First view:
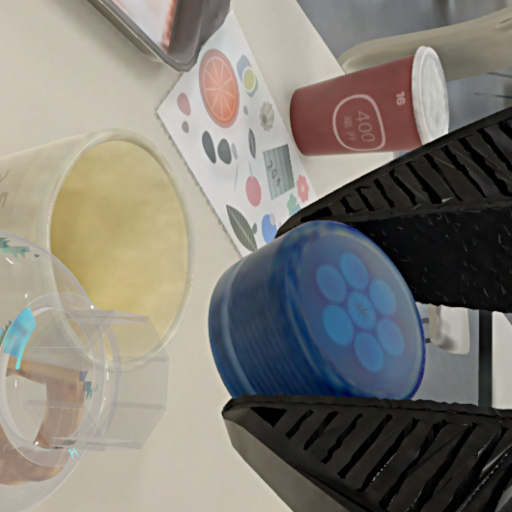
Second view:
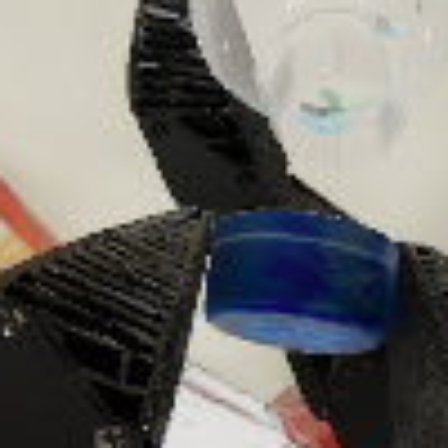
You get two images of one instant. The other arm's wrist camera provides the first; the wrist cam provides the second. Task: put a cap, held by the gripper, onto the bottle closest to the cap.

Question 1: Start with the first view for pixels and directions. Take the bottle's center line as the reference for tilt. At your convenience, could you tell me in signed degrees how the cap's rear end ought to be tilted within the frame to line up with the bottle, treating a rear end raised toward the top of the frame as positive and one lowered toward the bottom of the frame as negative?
-18°
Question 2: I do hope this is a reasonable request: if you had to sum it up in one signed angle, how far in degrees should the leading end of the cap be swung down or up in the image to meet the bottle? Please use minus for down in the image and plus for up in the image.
+18°
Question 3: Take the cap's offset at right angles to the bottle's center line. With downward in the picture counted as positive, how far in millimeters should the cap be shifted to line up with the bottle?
+6.0 mm
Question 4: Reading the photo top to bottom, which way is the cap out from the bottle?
Toward the top
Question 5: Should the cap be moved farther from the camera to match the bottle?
No
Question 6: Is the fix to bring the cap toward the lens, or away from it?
Toward the lens, 3.1 mm.
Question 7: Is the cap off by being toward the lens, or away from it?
Away from the lens, 3.1 mm.
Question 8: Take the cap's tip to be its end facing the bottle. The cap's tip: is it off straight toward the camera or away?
Away, by 19°.
